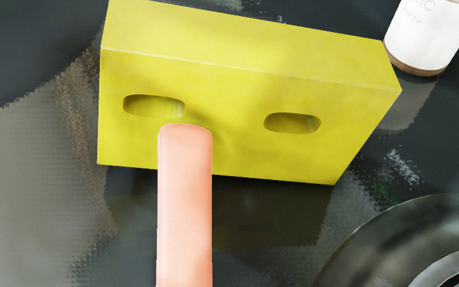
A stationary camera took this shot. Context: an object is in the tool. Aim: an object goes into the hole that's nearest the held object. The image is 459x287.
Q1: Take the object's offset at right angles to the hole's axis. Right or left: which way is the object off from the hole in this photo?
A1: It's off to the right.
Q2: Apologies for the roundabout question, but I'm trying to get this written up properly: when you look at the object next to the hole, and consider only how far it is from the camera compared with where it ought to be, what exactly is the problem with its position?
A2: It's too far from the camera
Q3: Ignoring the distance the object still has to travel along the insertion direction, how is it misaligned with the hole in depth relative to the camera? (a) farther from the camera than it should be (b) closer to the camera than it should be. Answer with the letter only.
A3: a
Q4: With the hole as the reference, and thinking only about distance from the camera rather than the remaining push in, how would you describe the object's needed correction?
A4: Closer to the camera
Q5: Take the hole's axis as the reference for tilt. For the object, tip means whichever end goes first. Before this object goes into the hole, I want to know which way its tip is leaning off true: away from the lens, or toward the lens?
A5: Away from the lens
